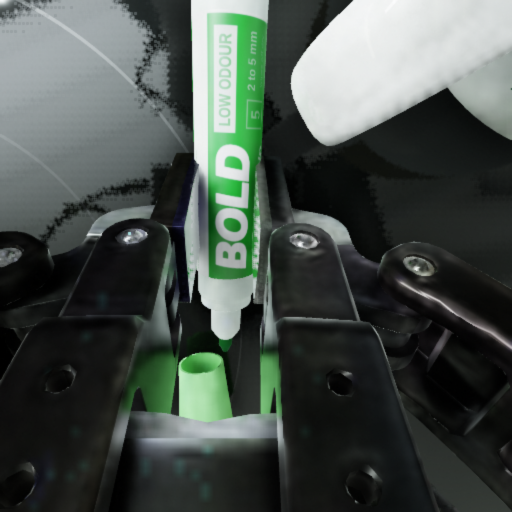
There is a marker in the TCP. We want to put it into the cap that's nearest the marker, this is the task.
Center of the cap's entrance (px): (201, 362)
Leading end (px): (225, 350)
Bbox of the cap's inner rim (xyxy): [180, 353, 221, 373]
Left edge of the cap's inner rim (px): (180, 365)
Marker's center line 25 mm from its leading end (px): (226, 282)
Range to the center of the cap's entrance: 12.7 cm
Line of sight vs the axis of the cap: 62°
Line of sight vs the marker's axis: 54°
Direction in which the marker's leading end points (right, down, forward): [-0.04, 0.93, 0.35]
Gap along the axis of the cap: 5.4 mm
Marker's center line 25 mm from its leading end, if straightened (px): (220, 278)
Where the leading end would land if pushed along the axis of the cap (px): (226, 365)

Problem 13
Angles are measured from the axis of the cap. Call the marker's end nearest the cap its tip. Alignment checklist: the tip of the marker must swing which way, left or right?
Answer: right

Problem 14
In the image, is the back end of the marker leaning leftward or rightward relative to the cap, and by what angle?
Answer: Rightward, 4°

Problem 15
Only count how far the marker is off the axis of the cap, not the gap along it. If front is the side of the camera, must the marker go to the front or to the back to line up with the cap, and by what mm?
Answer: To the back, 4.1 mm.

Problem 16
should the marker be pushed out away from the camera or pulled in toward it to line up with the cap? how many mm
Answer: pushed out away from the camera, 4.1 mm

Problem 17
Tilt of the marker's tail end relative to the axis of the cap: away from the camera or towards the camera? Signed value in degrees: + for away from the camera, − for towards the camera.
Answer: -10

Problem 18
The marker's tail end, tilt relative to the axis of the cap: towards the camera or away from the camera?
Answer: Towards
